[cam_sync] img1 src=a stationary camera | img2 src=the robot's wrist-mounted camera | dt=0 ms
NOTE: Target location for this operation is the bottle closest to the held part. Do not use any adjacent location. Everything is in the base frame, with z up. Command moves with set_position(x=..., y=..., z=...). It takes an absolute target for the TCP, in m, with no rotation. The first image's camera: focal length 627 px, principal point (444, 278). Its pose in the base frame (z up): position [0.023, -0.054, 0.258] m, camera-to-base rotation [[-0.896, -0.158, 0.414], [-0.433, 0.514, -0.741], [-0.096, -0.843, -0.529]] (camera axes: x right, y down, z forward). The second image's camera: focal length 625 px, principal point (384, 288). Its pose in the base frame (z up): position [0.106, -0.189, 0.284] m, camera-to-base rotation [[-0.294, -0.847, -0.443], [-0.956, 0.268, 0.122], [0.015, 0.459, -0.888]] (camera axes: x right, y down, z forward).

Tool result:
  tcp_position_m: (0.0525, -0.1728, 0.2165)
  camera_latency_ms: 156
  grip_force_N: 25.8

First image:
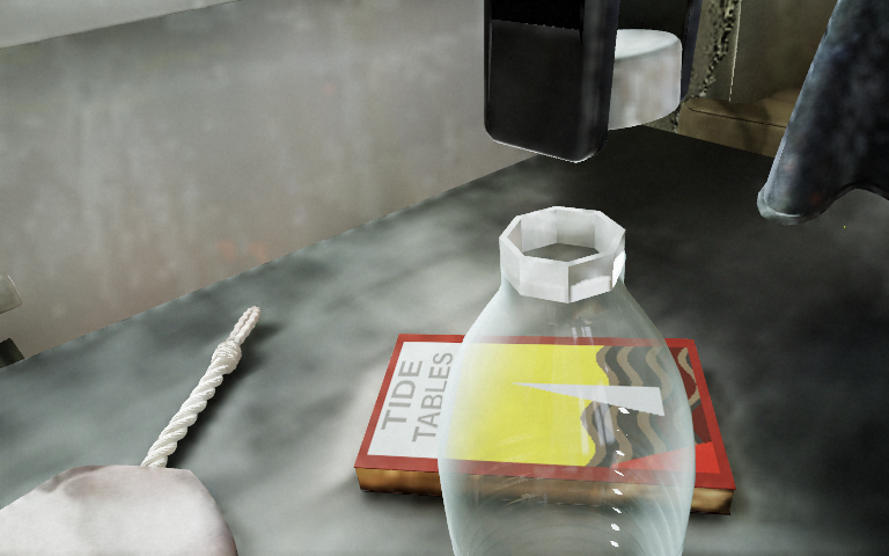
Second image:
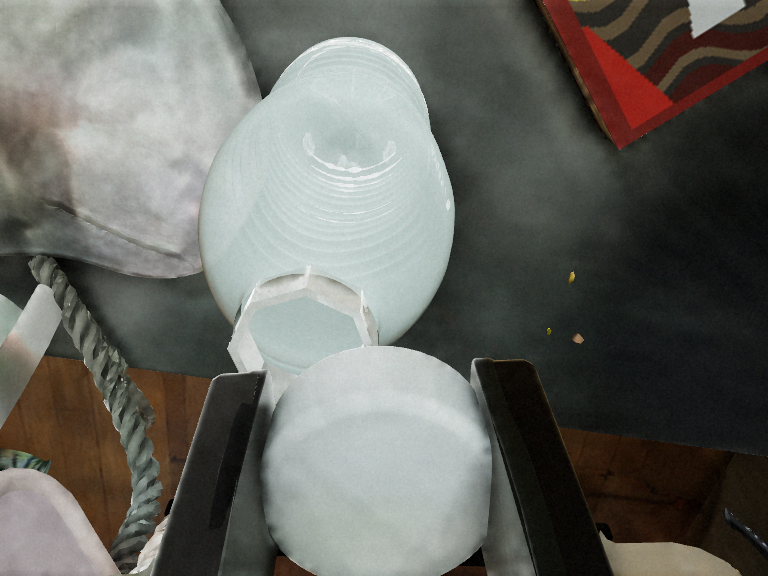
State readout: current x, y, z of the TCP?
(0.0525, -0.1728, 0.2165)
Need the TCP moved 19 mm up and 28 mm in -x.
set_position(x=0.0245, y=-0.1728, z=0.2355)
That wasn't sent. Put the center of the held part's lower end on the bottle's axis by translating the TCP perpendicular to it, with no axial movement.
set_position(x=0.0560, y=-0.1609, z=0.2165)
